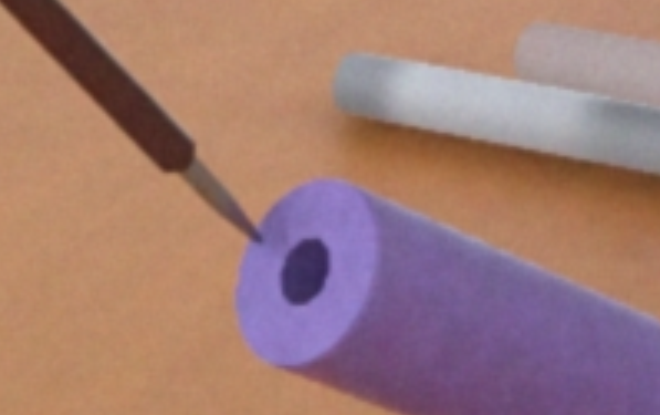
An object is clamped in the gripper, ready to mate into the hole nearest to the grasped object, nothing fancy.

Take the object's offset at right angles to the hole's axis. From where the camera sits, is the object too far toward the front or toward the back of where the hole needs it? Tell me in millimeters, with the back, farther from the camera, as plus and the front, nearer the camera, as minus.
+2.0 mm
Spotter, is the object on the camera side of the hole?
No
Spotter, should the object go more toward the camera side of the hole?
Yes
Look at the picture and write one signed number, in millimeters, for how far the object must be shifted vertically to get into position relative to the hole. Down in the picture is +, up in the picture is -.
+0.8 mm
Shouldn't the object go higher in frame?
No
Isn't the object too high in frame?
Yes
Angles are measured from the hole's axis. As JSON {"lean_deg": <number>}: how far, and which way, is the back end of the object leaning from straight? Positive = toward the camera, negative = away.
{"lean_deg": -10}
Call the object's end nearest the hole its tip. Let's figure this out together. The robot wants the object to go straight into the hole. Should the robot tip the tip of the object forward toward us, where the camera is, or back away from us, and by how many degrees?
Back away from us, 10 degrees.
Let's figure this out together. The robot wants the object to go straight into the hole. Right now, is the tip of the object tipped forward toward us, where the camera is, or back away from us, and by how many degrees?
Forward toward us, 10 degrees.
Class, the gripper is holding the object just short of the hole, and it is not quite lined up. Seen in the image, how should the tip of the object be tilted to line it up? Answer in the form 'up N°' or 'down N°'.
up 20°
